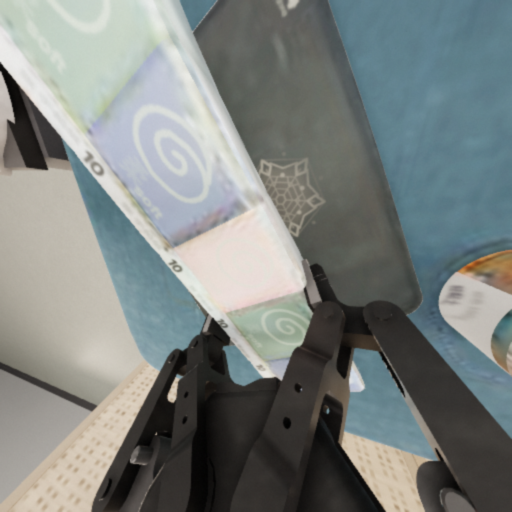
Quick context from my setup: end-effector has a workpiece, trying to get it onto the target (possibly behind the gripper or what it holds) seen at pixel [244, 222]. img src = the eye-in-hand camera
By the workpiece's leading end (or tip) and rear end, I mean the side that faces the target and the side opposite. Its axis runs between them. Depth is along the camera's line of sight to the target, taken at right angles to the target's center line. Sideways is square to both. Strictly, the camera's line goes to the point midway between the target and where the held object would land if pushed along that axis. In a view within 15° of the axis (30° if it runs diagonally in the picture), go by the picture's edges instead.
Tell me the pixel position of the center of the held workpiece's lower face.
[246, 241]
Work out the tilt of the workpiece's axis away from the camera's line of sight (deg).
26°
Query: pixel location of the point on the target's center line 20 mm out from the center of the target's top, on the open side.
[237, 224]
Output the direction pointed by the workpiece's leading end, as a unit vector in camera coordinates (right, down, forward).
[0.18, -0.45, 0.87]
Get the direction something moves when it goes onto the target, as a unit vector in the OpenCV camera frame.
[0.26, -0.32, 0.91]
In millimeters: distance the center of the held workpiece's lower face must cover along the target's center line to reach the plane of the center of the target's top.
Unclear from this far: about 20 to 37 mm. A closer look would help.
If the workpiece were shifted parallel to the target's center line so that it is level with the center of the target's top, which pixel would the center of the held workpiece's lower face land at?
[255, 234]
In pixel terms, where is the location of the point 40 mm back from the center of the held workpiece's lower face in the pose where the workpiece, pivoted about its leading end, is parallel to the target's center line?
[225, 256]
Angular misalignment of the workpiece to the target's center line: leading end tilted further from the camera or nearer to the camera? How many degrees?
0°
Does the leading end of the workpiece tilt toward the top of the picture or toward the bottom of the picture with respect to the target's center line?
Up
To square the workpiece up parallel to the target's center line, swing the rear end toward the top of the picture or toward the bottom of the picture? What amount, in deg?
Up, 10°
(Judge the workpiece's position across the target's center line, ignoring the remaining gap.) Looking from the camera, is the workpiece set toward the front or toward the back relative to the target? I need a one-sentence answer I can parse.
It is set toward the front.
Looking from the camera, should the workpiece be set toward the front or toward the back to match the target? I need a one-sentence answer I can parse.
It should be set toward the back.
